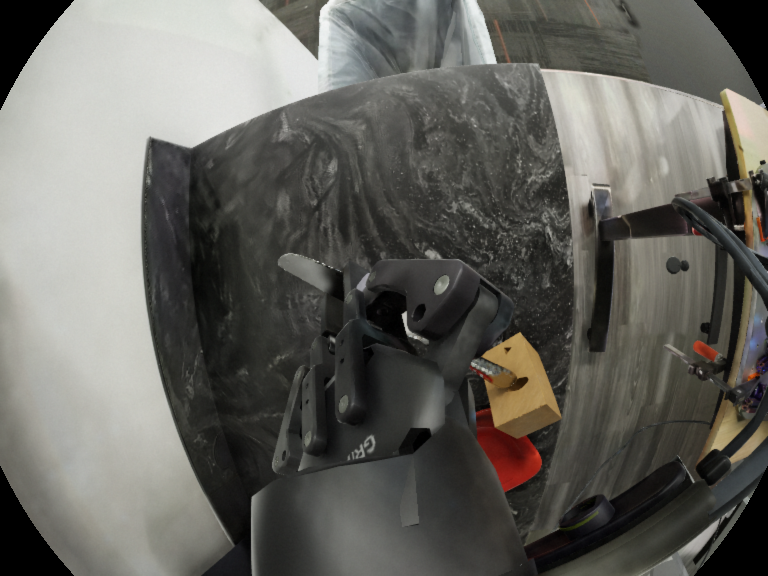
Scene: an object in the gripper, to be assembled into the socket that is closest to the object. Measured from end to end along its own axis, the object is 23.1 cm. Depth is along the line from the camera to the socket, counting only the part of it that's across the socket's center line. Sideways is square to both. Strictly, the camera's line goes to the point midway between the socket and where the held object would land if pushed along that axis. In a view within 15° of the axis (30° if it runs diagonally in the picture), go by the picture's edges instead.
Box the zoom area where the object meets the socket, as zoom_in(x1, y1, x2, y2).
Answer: zoom_in(450, 310, 550, 410)
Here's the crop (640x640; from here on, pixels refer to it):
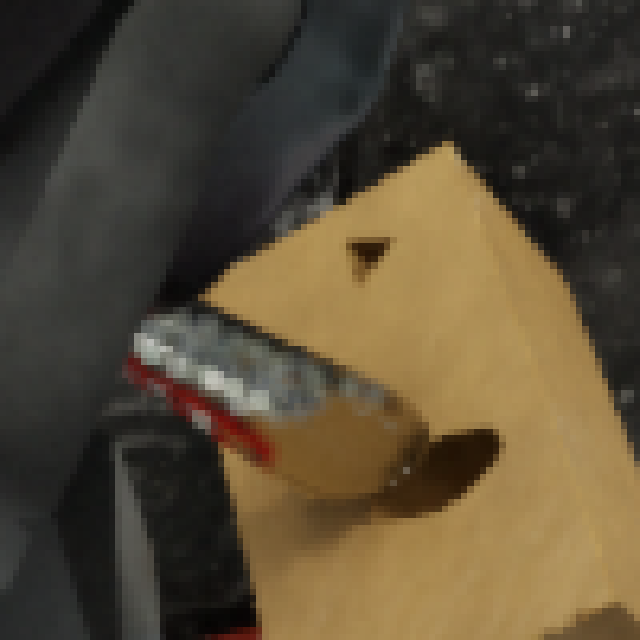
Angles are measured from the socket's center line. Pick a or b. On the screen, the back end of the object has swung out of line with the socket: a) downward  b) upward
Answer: a
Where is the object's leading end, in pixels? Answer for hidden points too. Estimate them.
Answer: (396, 470)
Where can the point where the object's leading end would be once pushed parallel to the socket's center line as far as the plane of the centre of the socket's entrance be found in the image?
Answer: (397, 471)
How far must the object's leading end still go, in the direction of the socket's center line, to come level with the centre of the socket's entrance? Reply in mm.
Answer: 0.4 mm
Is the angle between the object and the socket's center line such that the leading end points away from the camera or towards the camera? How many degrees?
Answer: 2.2° towards
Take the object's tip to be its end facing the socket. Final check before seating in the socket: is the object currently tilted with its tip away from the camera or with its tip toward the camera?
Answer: It is tilted with its tip 2.2° toward the camera.
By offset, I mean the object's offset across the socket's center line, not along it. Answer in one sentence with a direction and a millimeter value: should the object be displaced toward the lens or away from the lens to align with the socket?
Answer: It should be displaced 5.9 mm toward the lens.
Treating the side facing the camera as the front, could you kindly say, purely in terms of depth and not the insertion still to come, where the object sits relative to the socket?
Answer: Behind it
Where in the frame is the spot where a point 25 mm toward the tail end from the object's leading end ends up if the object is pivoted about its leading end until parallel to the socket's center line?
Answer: (325, 410)
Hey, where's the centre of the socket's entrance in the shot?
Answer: (435, 475)
